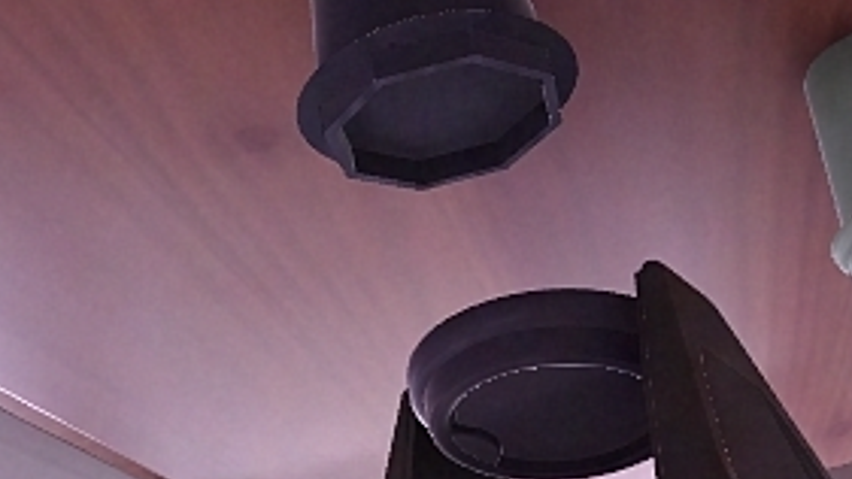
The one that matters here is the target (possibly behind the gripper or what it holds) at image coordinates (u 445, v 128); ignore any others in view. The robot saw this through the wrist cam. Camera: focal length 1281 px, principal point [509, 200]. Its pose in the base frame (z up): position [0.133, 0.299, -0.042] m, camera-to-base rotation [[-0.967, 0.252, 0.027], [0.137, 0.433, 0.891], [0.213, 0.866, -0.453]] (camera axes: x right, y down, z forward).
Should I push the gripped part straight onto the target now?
Not yet. Tilt the gripped part's back end 9 deg right and 12 deg away from the camera, pivoting on its leading end. Move the gripped part 6.2 mm left and 12.4 mm towards the camera. Then guide it straight on.

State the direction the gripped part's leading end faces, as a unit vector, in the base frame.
[-0.14, 0.21, -0.97]

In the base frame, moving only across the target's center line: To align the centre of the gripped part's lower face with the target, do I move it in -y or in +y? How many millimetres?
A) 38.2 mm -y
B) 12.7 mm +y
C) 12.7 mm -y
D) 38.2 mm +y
C

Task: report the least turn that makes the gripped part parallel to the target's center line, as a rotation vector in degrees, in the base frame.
[-12, -8, 0]

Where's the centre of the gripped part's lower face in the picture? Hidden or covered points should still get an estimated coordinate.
[555, 371]

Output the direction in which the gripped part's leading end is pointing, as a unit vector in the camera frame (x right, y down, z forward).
[-0.04, -0.78, 0.62]

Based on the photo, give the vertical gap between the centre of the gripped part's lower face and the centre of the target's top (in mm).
29.5

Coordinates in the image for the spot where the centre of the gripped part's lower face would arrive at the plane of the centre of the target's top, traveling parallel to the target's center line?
[504, 164]

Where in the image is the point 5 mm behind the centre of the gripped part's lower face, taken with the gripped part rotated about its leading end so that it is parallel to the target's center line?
[564, 410]

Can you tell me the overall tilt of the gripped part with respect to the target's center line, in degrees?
15

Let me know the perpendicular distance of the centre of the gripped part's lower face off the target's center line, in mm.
13.9
